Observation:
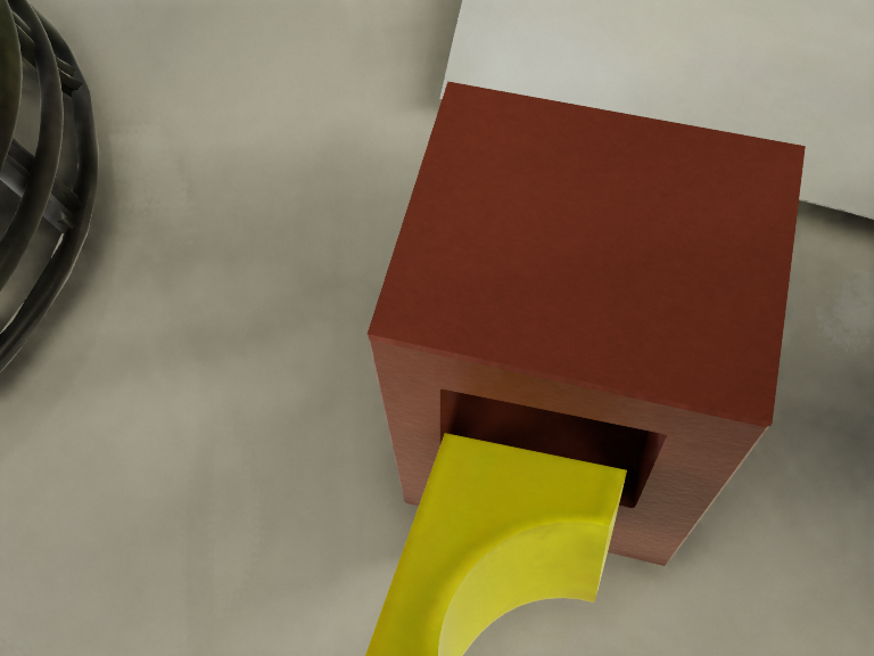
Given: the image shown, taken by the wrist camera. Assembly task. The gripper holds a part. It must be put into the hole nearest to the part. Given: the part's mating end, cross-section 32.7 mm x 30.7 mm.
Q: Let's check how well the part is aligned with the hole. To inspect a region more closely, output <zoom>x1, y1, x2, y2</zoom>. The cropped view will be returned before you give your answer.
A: <zoom>330, 266, 720, 656</zoom>
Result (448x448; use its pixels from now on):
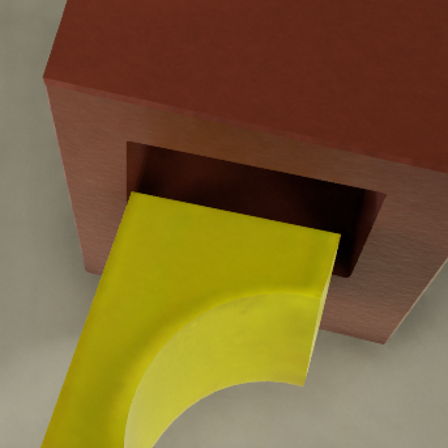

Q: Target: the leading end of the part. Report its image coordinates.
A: [228, 257]

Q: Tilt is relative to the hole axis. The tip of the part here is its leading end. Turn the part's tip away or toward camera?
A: toward

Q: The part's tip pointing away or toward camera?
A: away

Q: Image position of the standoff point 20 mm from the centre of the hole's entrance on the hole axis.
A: [213, 349]

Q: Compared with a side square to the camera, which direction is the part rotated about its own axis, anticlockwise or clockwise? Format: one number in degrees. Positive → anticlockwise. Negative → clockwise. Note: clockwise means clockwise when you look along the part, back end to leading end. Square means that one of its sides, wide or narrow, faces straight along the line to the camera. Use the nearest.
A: +4

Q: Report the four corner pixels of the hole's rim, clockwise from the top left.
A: [118, 133], [391, 195], [349, 278], [127, 226]

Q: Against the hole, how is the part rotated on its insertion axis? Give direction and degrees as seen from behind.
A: Anticlockwise 2°

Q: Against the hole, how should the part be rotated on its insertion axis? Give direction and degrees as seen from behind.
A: Clockwise 2°

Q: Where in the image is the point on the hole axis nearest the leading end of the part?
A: [238, 237]

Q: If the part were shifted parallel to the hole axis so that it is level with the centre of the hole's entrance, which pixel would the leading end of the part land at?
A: [234, 232]

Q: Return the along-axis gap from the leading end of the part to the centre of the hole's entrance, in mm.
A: 3.9 mm

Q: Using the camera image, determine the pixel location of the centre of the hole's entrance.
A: [243, 212]

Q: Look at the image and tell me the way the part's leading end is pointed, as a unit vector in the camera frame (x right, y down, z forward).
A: [0.30, -0.78, 0.55]

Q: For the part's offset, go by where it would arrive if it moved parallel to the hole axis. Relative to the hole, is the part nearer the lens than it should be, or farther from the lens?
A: Farther

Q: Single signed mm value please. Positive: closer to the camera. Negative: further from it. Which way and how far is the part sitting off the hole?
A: -9.8

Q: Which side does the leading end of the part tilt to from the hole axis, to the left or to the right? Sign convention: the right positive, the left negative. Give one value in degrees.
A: +3

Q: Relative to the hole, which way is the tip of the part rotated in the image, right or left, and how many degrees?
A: Right, 3 degrees
